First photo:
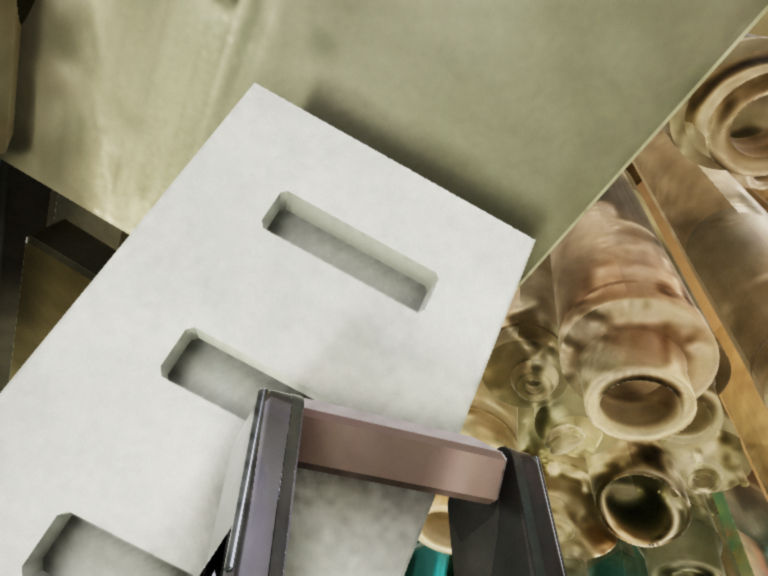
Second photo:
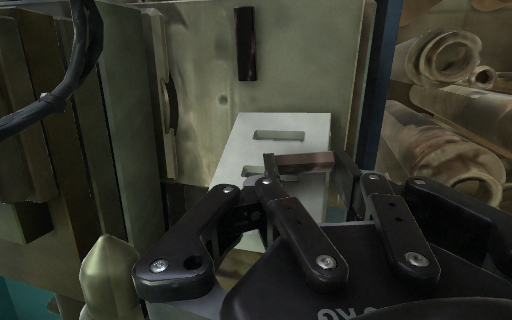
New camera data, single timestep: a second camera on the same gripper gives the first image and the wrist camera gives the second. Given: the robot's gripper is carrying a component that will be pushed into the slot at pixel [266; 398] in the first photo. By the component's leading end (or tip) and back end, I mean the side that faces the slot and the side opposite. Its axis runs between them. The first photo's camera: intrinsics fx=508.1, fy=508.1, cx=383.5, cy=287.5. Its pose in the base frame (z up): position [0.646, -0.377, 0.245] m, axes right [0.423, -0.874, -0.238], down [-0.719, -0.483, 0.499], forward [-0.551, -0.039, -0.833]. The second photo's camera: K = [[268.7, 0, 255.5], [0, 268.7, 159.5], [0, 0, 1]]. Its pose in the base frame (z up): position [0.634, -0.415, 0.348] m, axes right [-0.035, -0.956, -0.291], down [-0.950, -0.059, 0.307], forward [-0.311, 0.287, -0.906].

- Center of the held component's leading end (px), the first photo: (380, 439)
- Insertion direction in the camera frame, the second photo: [0.19, 0.64, 0.75]
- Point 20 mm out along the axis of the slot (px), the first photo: (269, 380)
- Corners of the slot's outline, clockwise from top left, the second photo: (243, 165), (299, 168), (297, 181), (240, 177)
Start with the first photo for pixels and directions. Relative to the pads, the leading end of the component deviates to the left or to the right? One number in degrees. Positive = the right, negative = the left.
1.8
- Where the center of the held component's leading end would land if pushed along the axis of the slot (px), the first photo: (374, 441)
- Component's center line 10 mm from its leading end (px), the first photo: (398, 454)
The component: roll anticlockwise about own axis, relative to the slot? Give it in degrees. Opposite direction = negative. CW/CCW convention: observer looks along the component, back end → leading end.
14.9
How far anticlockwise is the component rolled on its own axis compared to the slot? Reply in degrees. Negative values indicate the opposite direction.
14.9
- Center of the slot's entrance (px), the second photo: (269, 172)
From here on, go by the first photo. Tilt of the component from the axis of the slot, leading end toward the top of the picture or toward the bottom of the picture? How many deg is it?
Up, 17.2°
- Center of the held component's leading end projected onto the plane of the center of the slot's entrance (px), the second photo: (302, 172)
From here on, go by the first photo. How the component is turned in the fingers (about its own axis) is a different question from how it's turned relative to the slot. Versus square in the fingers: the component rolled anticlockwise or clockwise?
Anticlockwise
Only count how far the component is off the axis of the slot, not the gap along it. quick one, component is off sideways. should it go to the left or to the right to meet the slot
to the left
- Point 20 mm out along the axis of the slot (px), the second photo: (264, 153)
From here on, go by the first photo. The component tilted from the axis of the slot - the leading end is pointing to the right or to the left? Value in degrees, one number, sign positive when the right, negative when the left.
-4.7
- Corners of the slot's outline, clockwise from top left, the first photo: (189, 324), (371, 421), (346, 474), (155, 373)
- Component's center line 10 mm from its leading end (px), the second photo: (304, 161)
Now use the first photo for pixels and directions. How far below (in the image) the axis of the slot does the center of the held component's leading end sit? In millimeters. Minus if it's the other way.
7.6
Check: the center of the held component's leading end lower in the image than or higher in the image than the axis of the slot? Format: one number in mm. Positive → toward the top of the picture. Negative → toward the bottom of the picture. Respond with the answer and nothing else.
-7.6
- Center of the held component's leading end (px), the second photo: (302, 167)
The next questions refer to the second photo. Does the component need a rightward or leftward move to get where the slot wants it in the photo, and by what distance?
Leftward, 22.1 mm
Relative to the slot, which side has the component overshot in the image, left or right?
Right
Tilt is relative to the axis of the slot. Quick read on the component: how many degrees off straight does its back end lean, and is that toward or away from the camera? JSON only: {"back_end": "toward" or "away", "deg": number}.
{"back_end": "toward", "deg": 16.3}
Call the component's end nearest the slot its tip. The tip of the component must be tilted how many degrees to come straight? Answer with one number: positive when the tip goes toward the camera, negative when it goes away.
+16.3°
